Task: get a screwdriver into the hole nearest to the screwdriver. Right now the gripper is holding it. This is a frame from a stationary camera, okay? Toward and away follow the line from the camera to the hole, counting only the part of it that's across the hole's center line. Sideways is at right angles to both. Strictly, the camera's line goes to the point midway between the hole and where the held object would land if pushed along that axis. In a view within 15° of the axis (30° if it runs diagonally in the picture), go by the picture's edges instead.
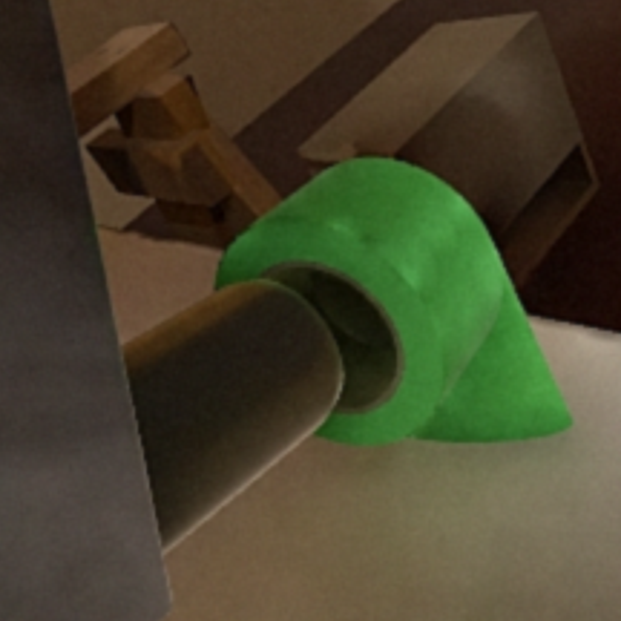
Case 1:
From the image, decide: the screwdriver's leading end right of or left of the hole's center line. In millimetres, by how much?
2.6 mm left
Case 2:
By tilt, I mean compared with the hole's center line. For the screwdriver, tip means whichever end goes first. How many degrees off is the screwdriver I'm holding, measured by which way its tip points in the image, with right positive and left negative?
8°
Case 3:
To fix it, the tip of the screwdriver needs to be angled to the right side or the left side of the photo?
It needs to be angled to the left side.
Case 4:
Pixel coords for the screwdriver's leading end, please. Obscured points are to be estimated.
(293,340)
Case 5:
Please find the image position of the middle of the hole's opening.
(322,339)
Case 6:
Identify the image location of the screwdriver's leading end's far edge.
(265,370)
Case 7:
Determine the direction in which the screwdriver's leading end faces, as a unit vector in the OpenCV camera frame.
[0.57, -0.42, 0.71]
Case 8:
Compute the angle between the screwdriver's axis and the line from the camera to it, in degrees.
52
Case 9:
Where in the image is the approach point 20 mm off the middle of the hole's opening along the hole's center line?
(231,434)
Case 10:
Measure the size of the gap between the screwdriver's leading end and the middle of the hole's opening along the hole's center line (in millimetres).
3.2
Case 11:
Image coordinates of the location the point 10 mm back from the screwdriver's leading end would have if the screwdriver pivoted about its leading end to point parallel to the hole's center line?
(248,384)
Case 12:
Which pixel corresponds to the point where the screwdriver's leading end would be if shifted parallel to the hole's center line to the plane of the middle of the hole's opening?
(306,327)
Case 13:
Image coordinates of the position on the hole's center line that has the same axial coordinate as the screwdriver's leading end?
(309,352)
